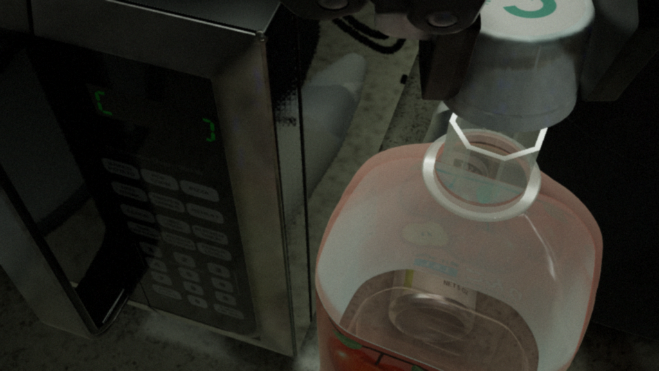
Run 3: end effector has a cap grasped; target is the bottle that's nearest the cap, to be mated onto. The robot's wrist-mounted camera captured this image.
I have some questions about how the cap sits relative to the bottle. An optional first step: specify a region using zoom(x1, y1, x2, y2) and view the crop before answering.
zoom(299, 0, 659, 360)
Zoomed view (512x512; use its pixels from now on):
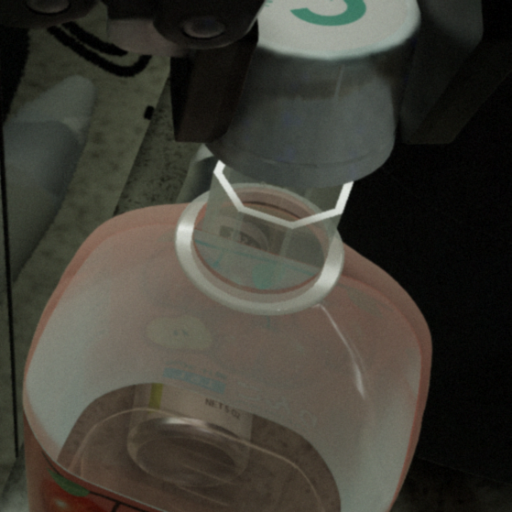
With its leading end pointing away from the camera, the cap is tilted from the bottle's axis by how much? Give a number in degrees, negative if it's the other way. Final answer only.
-8.0
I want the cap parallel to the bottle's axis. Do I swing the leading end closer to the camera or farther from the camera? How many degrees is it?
8.0 deg farther
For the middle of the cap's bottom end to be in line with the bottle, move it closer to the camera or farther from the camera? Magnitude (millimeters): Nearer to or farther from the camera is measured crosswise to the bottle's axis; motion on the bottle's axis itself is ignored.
6 mm farther
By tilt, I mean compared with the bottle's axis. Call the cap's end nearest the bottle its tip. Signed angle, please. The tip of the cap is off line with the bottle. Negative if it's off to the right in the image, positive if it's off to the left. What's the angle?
-4.7°
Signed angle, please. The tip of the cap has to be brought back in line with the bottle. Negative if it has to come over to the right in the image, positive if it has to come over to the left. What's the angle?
4.7°
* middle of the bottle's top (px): [285, 173]
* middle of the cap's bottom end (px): [294, 129]
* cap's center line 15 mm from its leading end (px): [308, 50]
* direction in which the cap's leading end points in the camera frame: [0.03, 0.72, 0.70]
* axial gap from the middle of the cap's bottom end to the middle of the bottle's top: 17 mm
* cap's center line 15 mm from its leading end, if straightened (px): [314, 59]
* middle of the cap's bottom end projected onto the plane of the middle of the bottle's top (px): [275, 198]
